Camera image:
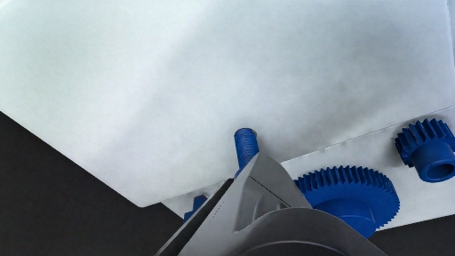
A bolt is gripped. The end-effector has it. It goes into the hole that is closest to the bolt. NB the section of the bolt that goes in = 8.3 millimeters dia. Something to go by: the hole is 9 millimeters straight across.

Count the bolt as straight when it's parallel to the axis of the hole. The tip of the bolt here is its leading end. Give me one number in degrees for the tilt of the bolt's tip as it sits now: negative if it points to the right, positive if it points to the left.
+6°
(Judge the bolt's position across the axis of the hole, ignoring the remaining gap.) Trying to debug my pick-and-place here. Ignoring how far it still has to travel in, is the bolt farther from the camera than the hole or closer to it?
Closer
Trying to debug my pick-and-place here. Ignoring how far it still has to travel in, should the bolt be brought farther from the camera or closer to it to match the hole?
Farther
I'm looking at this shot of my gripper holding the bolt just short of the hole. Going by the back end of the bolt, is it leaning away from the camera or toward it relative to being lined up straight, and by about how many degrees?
Toward the camera, 5°
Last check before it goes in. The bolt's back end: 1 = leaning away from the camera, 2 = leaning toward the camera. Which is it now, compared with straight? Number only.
2
